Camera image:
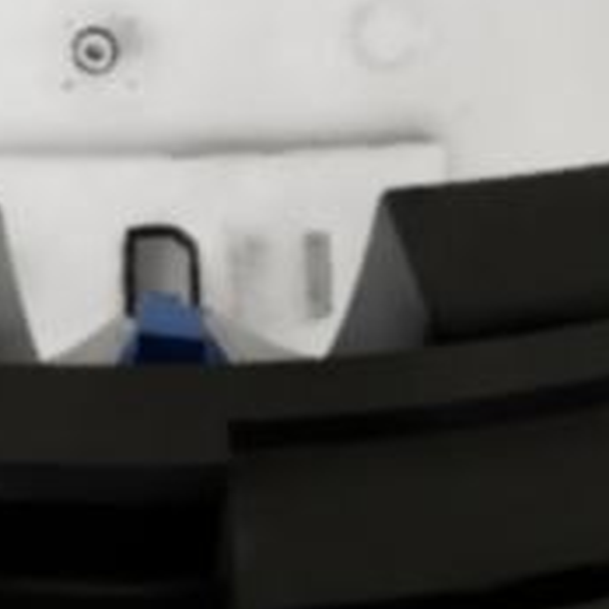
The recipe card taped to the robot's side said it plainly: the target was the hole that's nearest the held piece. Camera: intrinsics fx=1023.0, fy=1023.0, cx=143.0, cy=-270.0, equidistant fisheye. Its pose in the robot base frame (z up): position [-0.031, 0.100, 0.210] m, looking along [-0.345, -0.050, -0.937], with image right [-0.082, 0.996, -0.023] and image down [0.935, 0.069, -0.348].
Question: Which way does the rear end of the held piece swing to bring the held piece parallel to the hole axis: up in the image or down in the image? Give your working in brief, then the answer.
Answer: Leading end at (165, 339)
10 mm back along its center line: (166, 361)
If it were straight, that would be at (165, 353)
The difference has a component of 7.6 px down in the image
At about 5.7 px/mm, that's 7.6 / 5.7 = 1.3 mm
Its rear end leans asin(1.3 / 10) = 7° that way, so its leading end points up in the image
So: Up
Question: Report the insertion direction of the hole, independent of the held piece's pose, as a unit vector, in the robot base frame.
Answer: [0.00, 0.00, -1.00]
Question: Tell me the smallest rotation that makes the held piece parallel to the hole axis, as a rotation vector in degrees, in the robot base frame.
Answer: [1, -8, 0]
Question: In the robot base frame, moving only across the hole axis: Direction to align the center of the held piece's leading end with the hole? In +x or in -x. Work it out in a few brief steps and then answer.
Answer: Move right ≈ -0.5 mm, along [-0.08, 1.00, 0.00]
Move down in the image ≈ -6.9 mm, along [1.00, 0.08, 0.00]
x: -0.5 × -0.08 + -6.9 × 1.0 = -6.9 mm
So: -x
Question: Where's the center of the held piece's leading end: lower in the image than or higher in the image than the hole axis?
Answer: Lower
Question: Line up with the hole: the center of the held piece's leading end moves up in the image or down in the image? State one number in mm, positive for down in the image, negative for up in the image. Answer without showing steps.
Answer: -6.9
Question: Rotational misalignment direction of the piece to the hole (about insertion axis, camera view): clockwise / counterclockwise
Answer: clockwise
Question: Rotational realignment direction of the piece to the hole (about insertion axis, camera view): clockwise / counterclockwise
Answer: counterclockwise
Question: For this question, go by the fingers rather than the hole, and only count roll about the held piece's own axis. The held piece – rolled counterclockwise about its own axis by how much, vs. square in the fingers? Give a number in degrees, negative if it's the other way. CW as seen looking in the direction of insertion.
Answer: -8
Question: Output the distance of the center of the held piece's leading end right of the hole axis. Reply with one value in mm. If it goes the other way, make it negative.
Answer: 0.5
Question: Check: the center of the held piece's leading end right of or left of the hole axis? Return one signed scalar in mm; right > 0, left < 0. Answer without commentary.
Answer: 0.5
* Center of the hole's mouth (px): (163, 284)
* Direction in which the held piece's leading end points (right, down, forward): [0.01, 0.22, 0.98]
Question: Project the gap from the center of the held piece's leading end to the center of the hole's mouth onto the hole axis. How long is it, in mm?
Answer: Hard to tell when looking along the axis: roughly 5 to 25 mm. A look from the side would settle it.
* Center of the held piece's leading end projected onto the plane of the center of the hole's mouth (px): (165, 319)
